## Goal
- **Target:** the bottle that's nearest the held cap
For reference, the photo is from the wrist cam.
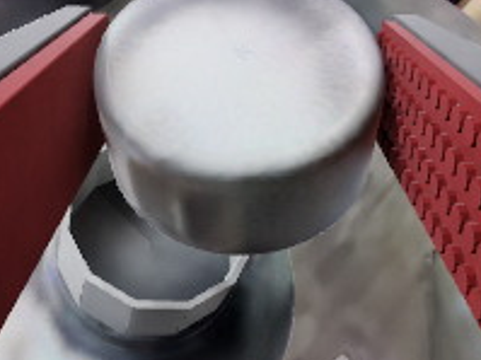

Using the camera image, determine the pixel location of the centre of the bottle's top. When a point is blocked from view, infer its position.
[163, 212]
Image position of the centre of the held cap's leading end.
[241, 135]
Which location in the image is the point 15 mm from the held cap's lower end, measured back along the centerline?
[243, 82]
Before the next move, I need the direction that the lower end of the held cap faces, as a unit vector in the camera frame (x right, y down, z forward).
[-0.03, 0.65, 0.76]
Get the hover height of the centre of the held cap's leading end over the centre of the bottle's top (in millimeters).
28.1
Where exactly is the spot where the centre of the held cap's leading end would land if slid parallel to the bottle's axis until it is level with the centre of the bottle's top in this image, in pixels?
[206, 206]
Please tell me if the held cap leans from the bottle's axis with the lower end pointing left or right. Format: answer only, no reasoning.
Right
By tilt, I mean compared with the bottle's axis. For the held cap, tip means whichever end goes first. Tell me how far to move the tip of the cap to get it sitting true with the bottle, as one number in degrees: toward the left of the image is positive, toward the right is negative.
14°
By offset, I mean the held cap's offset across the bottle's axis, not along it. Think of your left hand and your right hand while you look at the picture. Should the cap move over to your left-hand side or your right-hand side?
It should move over to the left-hand side.
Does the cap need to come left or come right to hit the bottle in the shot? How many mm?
Left, 8.2 mm
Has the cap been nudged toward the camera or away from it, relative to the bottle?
Away from it
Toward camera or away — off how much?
5.4 mm away from the camera.
